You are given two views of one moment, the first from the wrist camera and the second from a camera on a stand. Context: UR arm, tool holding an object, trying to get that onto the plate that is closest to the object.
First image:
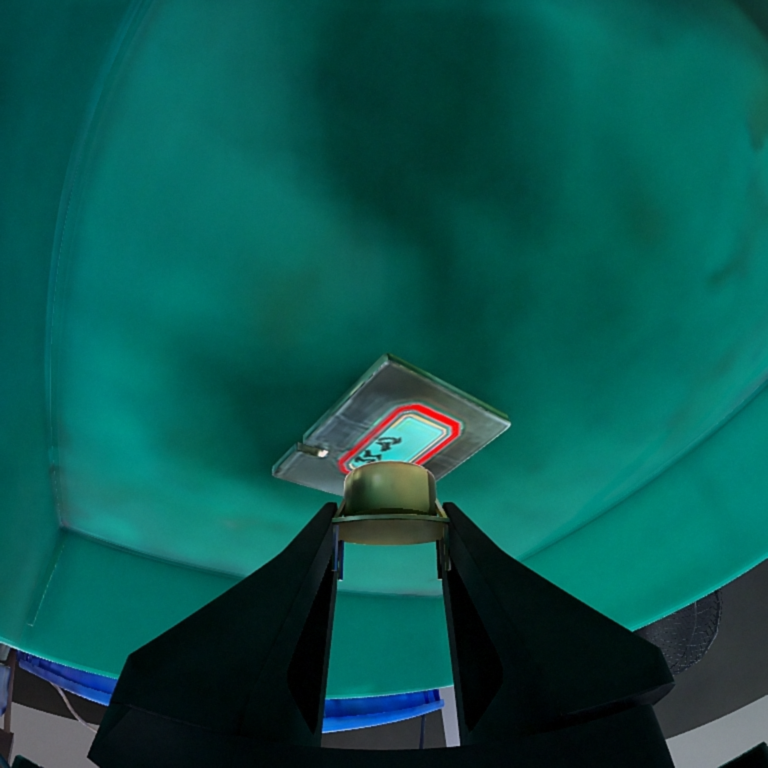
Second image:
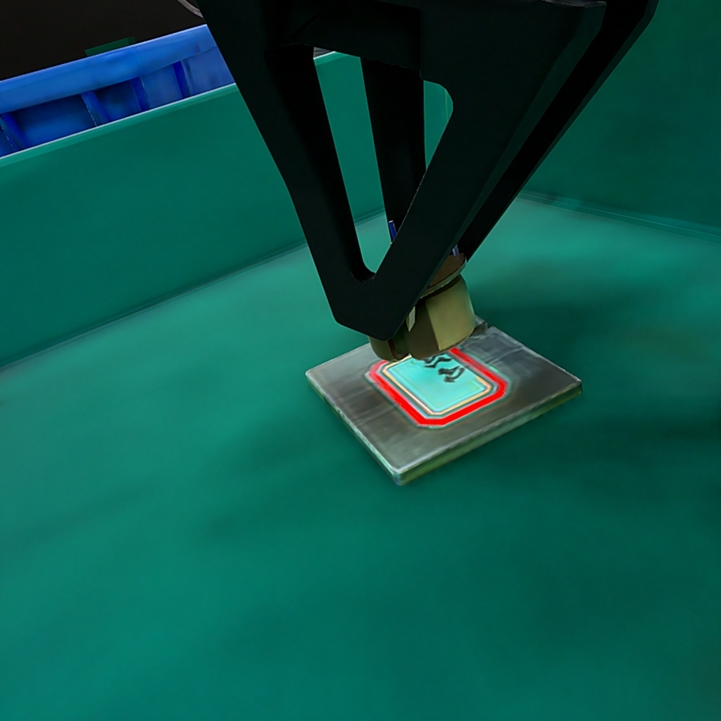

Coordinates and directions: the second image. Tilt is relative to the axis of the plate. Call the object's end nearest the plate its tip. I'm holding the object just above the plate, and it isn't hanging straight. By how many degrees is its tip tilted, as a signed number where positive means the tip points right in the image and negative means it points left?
3.8°
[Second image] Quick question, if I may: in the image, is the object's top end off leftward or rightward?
It is off 3.8° leftward.
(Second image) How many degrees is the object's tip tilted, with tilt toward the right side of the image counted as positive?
3.8°
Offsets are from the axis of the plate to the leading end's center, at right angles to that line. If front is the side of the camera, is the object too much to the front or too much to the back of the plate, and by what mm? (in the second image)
Too much to the back, 1.0 mm.
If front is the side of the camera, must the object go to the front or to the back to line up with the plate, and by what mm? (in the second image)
To the front, 1.0 mm.
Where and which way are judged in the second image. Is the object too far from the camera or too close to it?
Too far from the camera, by 1.0 mm.
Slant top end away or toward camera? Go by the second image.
toward
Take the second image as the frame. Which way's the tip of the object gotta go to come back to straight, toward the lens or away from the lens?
Away
